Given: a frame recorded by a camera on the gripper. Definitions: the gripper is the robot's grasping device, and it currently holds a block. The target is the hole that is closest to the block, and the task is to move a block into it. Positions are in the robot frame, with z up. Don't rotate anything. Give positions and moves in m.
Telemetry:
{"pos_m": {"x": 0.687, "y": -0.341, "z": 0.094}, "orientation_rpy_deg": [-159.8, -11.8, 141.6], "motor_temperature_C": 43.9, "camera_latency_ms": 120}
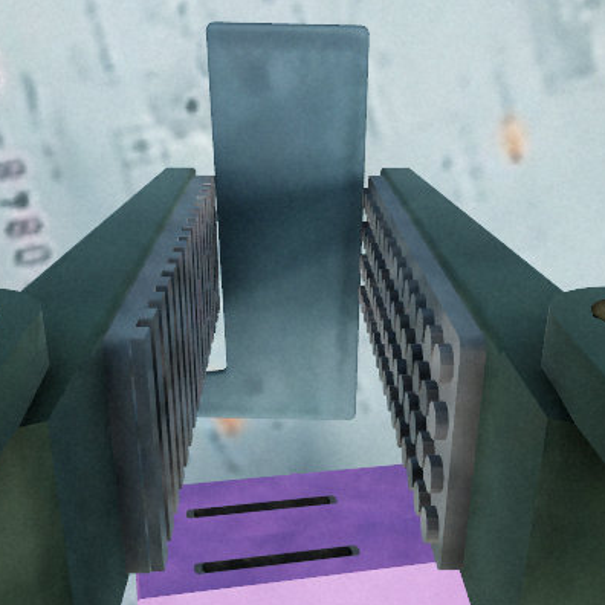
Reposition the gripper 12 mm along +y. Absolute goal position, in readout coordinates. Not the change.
{"x": 0.687, "y": -0.329, "z": 0.094}
